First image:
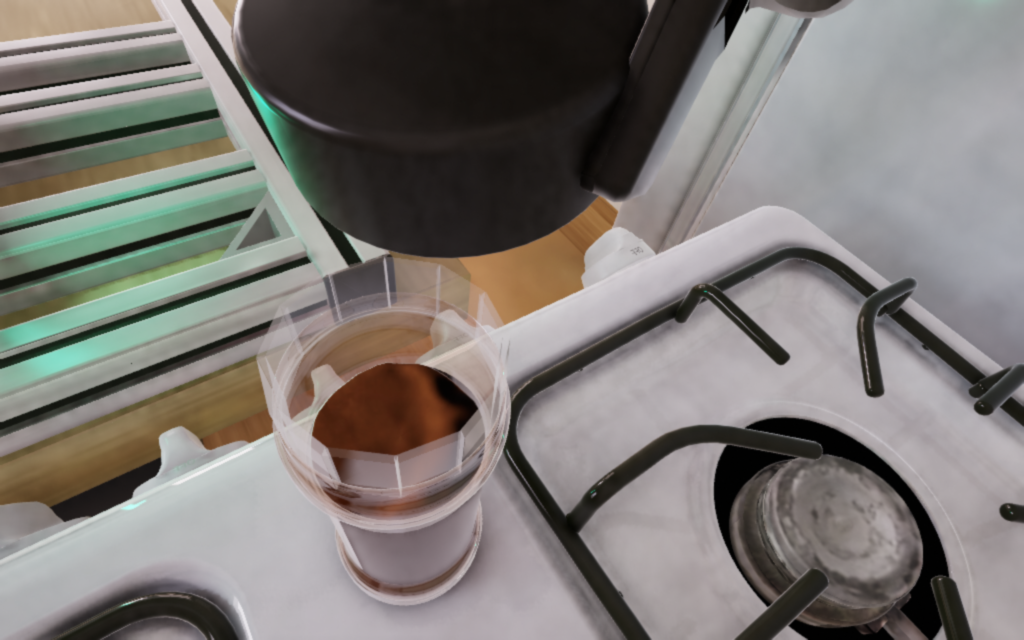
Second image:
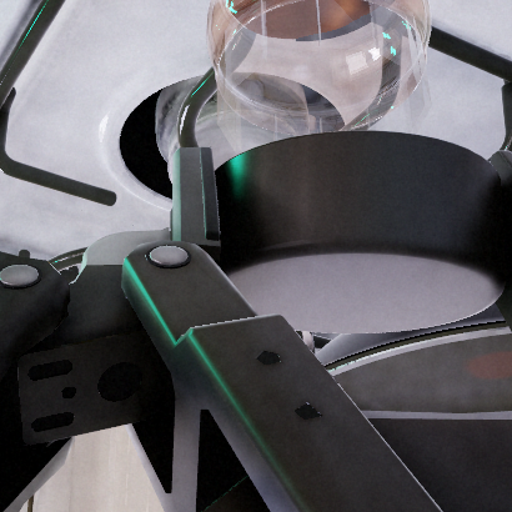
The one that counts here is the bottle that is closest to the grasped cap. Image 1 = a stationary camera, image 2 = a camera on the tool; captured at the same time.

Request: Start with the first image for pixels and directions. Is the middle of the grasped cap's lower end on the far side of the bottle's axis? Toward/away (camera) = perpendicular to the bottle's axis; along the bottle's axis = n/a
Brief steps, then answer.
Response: The first image: leading end at (456, 122), bottle at (389, 345)
The second image: leading end at (348, 193), bottle at (322, 114)
Let g be the gap along the axis, d the offset away from the first image's camera, and s the offset to the right in the first image
s ≈ 11.8 mm
In the first image it looks 32.0 mm out along the axis: 0.57 g + 0.82 d - 0.09 s = 32.0
In the second image it looks 14.0 mm out along the axis: 0.79 g - 0.56 d - 0.26 s = 14.0
Solving: g = 33.6 mm, d = 16.9 mm
Answer: Yes
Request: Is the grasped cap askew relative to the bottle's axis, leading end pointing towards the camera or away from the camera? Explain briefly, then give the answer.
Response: Leading end at (456, 122)
10 mm back along its center line: (449, 61)
If it were straight, that would be at (459, 55)
The difference has a component of 5.5 px towards the camera
At about 3.76 px/mm, that's 5.5 / 3.76 = 1.5 mm
Its tail end leans asin(1.5 / 10) = 9° that way, so its leading end points away from the camera
Answer: Away
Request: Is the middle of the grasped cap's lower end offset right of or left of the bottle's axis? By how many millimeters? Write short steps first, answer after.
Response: Leading end at (456, 122), bottle at (389, 345)
Gap along the axis ≈ 33.8 mm
Pushed straight on, it lands at (450, 273)
Its miss has a component of 62.9 px right
Scale that way ≈ 5.34 px/mm
Offset = 62.9 / 5.34 = 11.8 mm
Answer: 11.8 mm right
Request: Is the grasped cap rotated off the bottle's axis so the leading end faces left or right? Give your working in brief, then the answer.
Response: Leading end at (456, 122)
10 mm back along its center line: (449, 61)
If it were straight, that would be at (459, 55)
The difference has a component of 10.2 px left
At about 7.51 px/mm, that's 10.2 / 7.51 = 1.4 mm
Its tail end leans asin(1.4 / 10) = 8° that way, so its leading end points right
Answer: Right
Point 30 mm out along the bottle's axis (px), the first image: (374, 218)
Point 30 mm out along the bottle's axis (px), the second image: (331, 237)
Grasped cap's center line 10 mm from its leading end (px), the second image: (349, 248)
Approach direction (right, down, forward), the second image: [0.03, -0.87, 0.49]
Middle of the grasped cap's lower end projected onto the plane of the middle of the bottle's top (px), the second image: (335, 45)
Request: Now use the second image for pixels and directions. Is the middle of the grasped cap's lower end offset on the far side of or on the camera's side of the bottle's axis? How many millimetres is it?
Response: 20.3 mm to the camera's side
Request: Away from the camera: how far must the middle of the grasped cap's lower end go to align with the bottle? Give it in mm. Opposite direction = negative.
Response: 20.3
